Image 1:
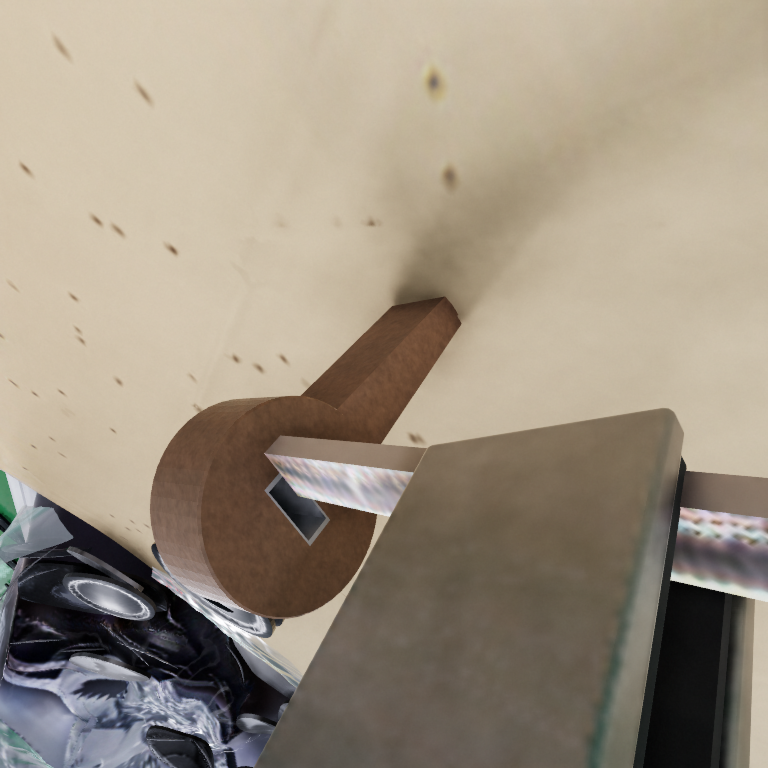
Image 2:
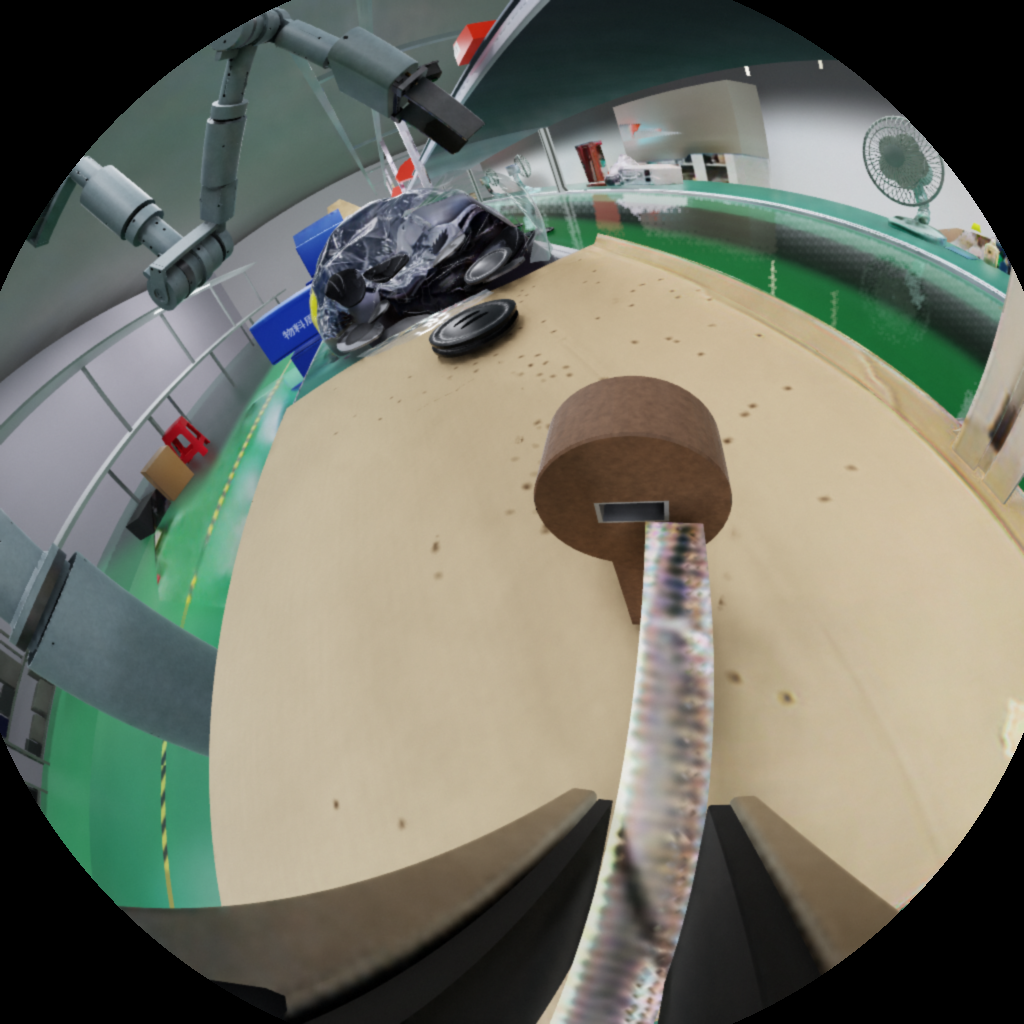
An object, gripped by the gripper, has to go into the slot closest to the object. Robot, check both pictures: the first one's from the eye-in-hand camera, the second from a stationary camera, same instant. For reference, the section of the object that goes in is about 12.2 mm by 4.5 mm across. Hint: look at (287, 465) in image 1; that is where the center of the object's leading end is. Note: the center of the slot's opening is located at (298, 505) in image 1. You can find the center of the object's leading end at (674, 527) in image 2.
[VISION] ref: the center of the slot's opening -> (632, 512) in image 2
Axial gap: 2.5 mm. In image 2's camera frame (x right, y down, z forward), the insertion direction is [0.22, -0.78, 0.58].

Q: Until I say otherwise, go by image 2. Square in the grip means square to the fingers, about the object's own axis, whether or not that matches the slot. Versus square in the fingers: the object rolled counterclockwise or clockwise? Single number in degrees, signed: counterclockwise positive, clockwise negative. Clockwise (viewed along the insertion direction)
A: 1

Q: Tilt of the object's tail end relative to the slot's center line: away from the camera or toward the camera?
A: toward

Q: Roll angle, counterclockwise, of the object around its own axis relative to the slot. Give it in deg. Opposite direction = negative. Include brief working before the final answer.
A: Across its leading end, its midline runs from (646, 528) to (702, 525)
Matched to the slot, that would run from (646, 527) to (702, 526)
So it's rolled about 2° counterclockwise
Answer: 2

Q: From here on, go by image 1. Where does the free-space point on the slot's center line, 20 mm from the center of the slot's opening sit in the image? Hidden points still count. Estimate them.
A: (367, 514)

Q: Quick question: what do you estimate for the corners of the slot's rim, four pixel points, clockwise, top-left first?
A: (288, 469), (326, 518), (308, 541), (268, 492)

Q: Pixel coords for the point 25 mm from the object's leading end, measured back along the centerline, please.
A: (369, 479)

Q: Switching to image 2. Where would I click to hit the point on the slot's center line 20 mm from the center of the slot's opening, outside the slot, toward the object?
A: (626, 599)

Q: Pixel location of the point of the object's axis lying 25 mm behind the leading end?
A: (674, 638)

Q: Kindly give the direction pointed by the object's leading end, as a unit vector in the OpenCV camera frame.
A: [0.24, -0.73, 0.64]

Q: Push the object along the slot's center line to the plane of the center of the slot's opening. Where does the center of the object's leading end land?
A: (674, 517)

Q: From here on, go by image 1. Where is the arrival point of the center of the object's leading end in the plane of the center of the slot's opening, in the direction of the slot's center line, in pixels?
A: (279, 465)

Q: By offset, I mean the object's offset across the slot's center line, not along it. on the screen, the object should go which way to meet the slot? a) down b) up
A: a

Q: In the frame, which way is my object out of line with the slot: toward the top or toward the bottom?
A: top
